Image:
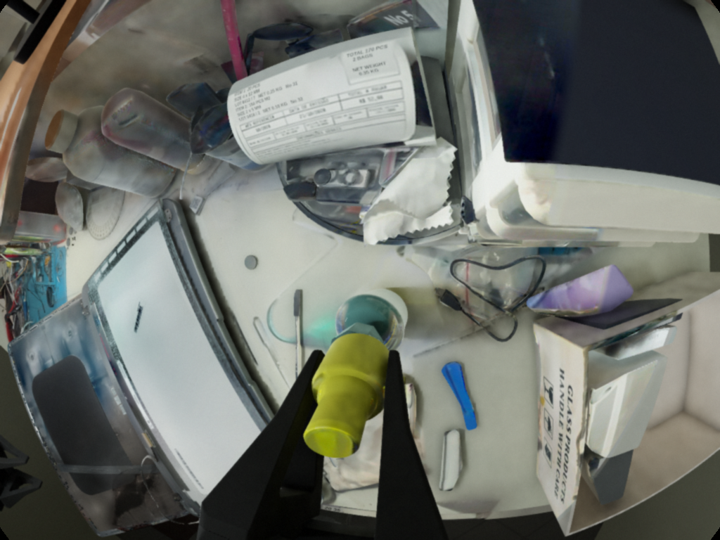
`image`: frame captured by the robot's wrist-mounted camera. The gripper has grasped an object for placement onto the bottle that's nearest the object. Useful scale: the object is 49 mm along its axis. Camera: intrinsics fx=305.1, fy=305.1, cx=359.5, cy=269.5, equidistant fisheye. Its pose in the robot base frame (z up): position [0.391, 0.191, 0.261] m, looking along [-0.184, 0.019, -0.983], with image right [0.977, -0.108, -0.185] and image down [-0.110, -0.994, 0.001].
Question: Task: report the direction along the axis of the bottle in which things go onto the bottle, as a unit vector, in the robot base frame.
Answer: [0.00, 0.00, -1.00]

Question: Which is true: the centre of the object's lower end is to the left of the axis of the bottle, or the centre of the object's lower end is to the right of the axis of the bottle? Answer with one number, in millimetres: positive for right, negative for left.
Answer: 5.6

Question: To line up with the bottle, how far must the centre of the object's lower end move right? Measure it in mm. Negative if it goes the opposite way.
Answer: -5.6

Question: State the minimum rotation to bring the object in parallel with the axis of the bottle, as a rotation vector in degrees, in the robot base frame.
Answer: [-15, 2, 0]

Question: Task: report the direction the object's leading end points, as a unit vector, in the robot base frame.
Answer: [0.03, 0.26, -0.97]

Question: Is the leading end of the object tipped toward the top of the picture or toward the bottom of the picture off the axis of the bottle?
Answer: Up

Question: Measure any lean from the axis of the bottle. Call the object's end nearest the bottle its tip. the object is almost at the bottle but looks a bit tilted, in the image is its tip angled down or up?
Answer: its tip is angled up.
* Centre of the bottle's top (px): [352, 354]
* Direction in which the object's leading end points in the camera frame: [0.18, -0.26, 0.95]
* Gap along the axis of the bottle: 10.2 mm
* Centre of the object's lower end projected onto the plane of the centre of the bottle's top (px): [364, 355]
